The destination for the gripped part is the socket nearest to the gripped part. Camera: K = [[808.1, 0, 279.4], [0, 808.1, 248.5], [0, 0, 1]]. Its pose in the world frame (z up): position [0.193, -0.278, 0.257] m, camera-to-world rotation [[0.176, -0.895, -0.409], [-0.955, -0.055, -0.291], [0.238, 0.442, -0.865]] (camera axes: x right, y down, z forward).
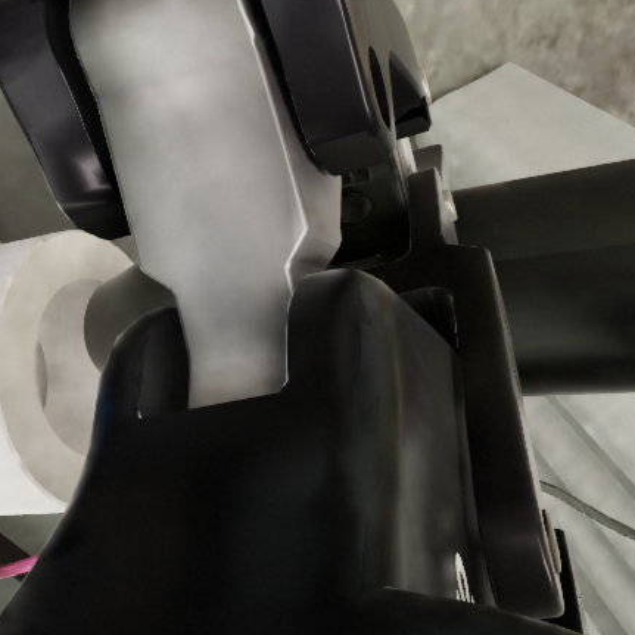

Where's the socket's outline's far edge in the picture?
(146, 357)

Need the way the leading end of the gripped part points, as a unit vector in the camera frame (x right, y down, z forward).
[-0.86, 0.13, 0.50]

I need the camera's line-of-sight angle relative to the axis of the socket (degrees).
52 degrees

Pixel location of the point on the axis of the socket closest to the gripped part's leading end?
(101, 365)

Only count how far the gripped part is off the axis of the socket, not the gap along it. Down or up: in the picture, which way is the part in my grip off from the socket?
up

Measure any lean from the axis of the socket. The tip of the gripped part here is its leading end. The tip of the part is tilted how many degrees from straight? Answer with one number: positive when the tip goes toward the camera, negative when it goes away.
-6°

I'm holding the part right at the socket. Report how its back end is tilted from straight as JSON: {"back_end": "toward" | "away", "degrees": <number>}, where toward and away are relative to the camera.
{"back_end": "toward", "degrees": 6}

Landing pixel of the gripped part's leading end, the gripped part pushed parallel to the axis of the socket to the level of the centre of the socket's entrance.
(111, 331)

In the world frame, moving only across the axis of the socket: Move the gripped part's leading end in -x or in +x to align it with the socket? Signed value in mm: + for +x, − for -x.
-4.0

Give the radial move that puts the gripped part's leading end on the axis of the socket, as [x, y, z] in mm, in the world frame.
[-4.0, 3.6, 9.2]

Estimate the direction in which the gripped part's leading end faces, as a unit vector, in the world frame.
[-0.47, 0.67, -0.58]

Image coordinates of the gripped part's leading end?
(116, 330)

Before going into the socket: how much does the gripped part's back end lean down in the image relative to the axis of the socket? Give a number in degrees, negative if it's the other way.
+2

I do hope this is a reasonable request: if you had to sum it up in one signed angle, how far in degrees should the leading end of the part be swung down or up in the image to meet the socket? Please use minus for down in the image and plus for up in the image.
-2°

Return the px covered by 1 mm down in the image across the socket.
4.3

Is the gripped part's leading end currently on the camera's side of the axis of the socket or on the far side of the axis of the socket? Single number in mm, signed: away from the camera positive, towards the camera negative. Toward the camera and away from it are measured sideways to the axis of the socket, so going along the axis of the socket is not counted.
+7.3

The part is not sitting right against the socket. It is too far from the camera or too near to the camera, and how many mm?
Too far from the camera, by 7.3 mm.

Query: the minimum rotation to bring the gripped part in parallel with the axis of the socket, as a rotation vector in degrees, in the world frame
[5, 2, -2]

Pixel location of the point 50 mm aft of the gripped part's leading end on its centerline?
(295, 311)

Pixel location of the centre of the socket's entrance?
(96, 366)
